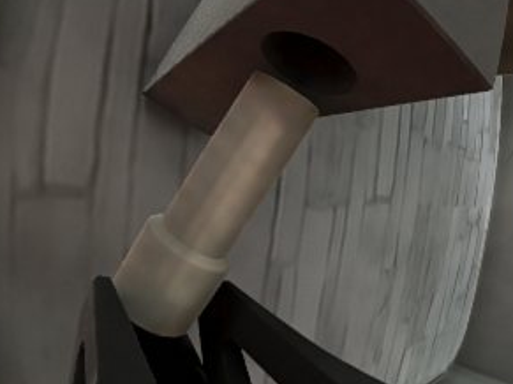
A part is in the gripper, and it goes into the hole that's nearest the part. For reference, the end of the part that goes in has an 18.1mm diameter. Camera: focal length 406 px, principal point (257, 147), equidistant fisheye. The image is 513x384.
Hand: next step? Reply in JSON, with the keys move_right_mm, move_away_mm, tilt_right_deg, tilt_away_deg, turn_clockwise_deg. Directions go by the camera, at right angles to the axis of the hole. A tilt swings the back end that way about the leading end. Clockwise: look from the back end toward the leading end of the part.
{"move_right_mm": 1.4, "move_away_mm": -7.3, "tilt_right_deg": 6, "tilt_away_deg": -16, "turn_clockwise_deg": 0}
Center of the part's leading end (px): (287, 91)
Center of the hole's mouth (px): (308, 65)
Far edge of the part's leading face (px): (286, 95)
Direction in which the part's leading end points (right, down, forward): [0.54, -0.84, -0.04]
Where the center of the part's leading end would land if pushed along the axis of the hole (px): (294, 77)
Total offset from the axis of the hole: 7.5 mm
